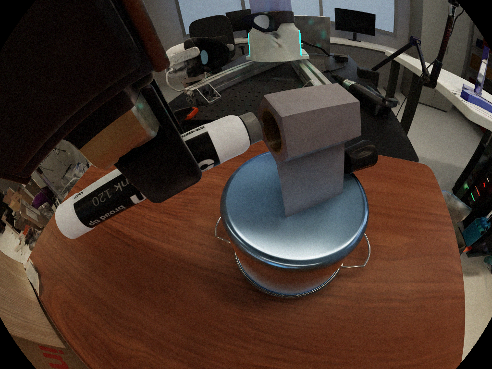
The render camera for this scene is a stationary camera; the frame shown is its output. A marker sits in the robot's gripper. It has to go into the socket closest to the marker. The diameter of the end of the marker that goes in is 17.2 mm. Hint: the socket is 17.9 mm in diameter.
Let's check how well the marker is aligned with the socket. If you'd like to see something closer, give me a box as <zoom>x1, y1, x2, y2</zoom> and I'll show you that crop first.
<zoom>160, 50, 320, 210</zoom>
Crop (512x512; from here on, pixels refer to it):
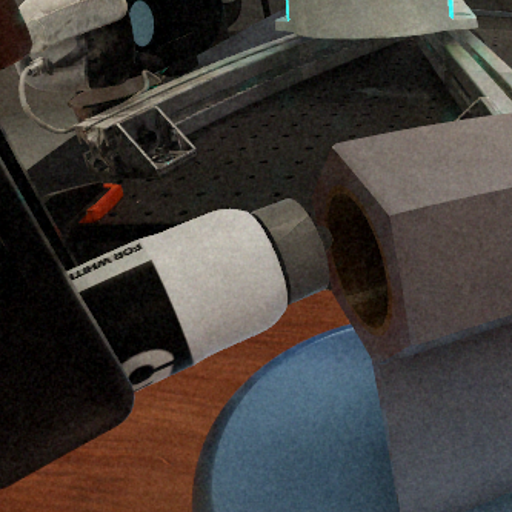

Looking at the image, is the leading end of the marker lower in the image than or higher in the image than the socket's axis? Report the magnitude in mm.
higher, 4.2 mm

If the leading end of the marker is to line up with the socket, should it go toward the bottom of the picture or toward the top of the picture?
down

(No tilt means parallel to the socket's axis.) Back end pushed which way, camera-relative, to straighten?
Away from the camera.

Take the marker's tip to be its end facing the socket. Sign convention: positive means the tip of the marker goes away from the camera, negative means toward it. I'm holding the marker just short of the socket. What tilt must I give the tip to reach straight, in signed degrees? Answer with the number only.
-3

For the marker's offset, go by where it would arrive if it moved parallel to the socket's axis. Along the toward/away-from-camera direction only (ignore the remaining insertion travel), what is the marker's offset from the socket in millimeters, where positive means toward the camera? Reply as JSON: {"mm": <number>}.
{"mm": -3.7}

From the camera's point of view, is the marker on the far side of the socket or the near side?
The far side
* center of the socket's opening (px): (356, 261)
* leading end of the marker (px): (331, 234)
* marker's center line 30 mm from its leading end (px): (116, 324)
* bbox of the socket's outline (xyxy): [327, 193, 388, 328]
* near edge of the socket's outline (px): (381, 256)
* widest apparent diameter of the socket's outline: 140 px
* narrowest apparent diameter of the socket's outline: 47 px
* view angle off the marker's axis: 69 degrees
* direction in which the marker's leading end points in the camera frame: [0.89, -0.42, 0.15]
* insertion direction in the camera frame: [0.94, -0.33, 0.13]
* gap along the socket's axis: 1.0 mm
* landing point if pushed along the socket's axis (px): (338, 232)
